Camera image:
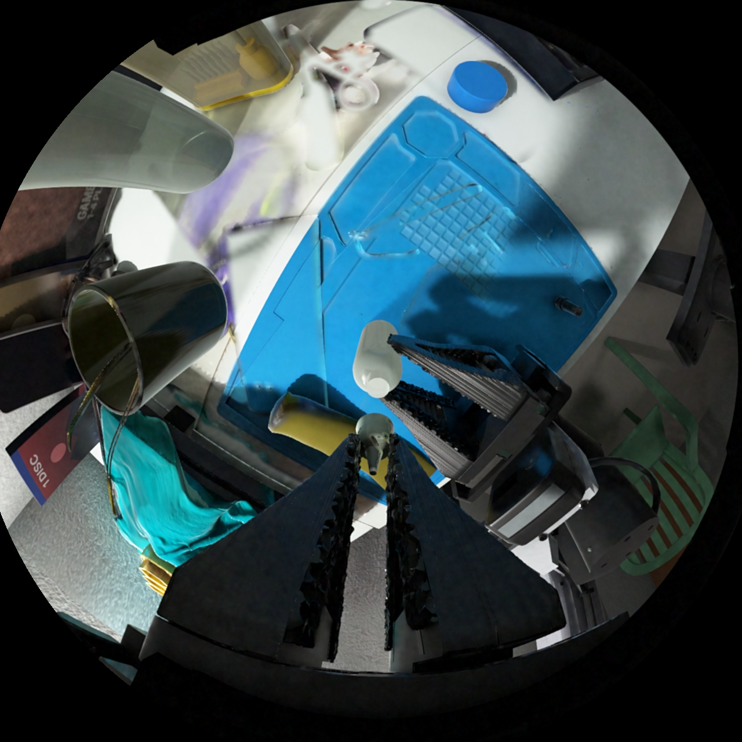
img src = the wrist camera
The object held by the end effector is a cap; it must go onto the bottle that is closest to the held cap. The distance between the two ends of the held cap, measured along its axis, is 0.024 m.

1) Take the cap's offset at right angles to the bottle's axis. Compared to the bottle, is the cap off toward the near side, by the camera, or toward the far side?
Toward the far side, 3 mm.
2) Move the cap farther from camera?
No
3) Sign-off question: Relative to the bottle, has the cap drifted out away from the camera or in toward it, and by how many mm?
Out away from the camera, 3 mm
